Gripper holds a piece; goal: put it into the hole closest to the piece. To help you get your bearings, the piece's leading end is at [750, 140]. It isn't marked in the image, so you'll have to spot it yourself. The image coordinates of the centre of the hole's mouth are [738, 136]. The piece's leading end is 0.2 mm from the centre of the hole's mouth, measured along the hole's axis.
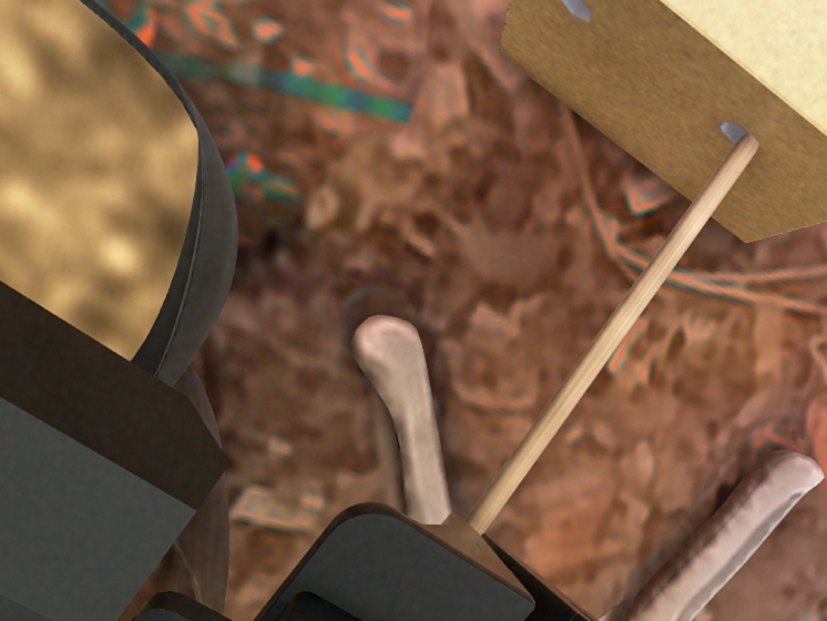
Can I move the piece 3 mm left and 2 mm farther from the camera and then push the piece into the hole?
Yes. It's already straight, so go ahead.
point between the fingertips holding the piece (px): [464, 538]
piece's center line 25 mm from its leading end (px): [691, 223]
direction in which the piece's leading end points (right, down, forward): [0.58, -0.81, 0.06]
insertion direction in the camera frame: [0.57, -0.82, 0.05]
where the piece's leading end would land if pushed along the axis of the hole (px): [751, 139]
